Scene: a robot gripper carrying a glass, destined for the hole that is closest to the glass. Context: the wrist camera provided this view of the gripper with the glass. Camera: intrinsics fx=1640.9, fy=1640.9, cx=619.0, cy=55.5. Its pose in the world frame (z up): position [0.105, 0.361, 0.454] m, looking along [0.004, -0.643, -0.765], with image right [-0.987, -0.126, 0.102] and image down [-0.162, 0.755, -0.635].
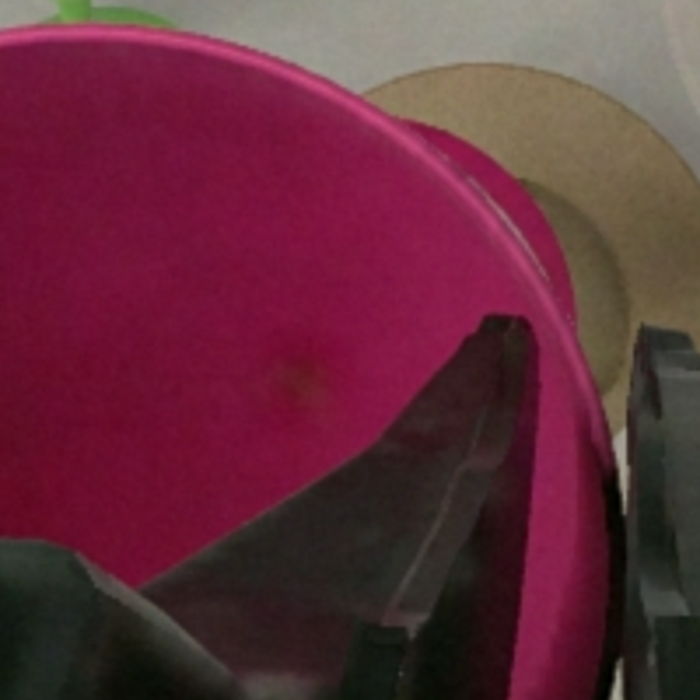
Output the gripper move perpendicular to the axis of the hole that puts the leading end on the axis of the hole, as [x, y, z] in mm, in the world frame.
[-11.9, 5.7, -4.0]
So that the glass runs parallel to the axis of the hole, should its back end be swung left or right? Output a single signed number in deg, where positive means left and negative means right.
+1
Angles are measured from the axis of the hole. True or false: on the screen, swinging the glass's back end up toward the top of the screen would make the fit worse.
False
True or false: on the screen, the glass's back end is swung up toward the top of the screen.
False
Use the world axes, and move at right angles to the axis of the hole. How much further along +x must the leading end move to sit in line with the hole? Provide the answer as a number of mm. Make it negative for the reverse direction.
-12
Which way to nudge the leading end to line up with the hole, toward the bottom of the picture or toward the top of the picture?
down
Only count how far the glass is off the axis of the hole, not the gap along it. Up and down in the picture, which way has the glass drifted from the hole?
Up
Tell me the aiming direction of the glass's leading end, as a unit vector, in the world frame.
[0.02, -0.59, -0.80]
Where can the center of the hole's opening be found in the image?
(482, 320)
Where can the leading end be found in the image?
(361, 330)
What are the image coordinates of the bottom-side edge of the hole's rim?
(480, 470)
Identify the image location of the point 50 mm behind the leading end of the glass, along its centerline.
(315, 366)
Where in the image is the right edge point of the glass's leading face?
(577, 329)
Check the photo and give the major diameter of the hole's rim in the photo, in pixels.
298 px
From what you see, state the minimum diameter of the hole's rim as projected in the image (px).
292 px
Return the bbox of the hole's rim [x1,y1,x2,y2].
[334, 172, 629, 469]
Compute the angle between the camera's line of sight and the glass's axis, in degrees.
10°
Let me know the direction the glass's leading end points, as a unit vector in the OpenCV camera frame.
[-0.02, 0.06, 1.00]
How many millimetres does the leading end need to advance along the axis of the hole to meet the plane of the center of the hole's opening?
Unclear when looking along the axis: probably 117 to 162 mm. A look from the side would settle it.
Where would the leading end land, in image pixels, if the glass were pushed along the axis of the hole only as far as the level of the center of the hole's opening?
(442, 286)
